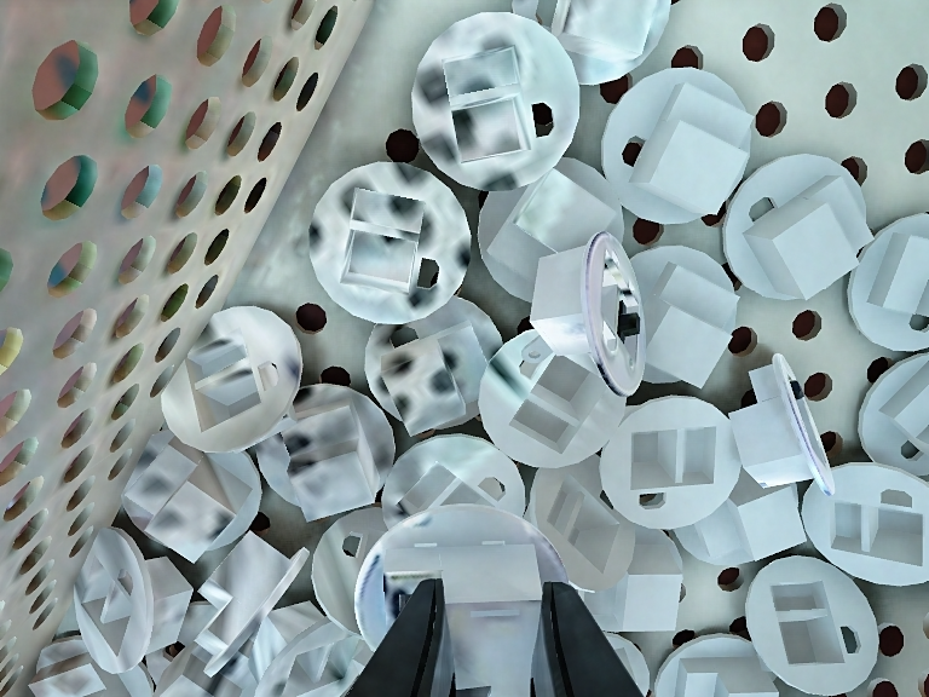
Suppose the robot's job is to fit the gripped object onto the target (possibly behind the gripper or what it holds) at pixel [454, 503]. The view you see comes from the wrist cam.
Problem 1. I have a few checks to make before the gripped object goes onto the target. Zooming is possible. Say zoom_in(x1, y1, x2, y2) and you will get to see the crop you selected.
zoom_in(170, 117, 750, 697)
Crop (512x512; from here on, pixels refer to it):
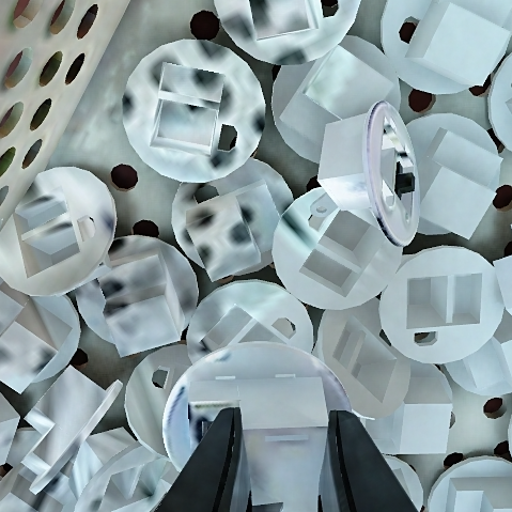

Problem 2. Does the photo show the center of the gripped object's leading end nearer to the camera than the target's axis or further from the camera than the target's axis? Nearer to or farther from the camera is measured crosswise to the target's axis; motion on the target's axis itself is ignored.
Nearer

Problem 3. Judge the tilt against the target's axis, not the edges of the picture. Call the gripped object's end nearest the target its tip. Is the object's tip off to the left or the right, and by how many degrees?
The right, 2°

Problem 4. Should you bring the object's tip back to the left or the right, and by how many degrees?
The left, 2°
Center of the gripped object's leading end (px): [257, 420]
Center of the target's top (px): [250, 340]
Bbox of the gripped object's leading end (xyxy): [165, 337, 349, 496]
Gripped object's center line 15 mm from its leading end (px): [260, 480]
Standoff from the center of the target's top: 47.2 mm
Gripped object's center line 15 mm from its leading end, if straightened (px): [263, 480]
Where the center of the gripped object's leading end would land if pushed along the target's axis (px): [247, 306]
